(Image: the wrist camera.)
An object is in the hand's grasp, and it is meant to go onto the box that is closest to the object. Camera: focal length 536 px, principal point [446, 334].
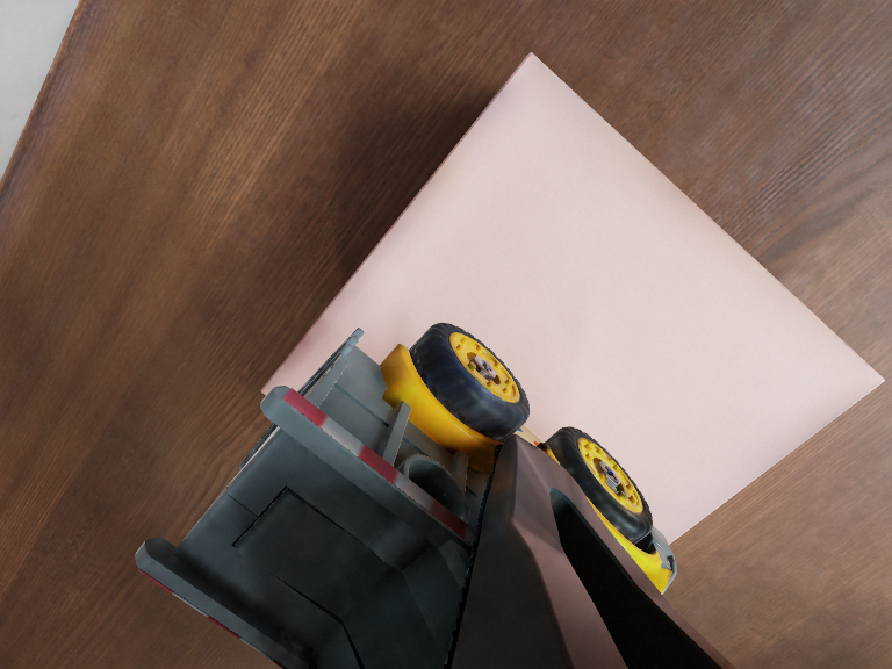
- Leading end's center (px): [468, 462]
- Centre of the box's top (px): [540, 386]
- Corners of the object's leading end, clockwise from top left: [466, 327], [615, 454], [469, 576], [330, 470]
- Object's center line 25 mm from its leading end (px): [463, 520]
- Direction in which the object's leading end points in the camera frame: [0.09, -0.34, 0.94]
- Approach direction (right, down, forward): [0.17, -0.26, 0.95]
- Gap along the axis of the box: 76.0 mm
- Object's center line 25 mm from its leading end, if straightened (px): [455, 513]
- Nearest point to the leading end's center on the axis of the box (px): [539, 481]
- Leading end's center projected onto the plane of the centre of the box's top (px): [491, 375]
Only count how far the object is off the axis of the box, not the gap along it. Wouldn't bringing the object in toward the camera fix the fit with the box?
No
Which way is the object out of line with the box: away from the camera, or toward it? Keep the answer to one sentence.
It is out of line toward the camera.
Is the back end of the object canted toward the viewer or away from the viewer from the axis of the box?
Away
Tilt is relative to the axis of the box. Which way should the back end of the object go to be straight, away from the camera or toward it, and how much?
Toward the camera, 4 degrees.
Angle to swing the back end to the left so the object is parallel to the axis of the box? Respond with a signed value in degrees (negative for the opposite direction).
+5
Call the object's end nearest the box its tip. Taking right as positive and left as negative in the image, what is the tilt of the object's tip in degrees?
-5°
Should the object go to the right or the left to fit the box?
It should go to the right.
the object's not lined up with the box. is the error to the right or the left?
to the left
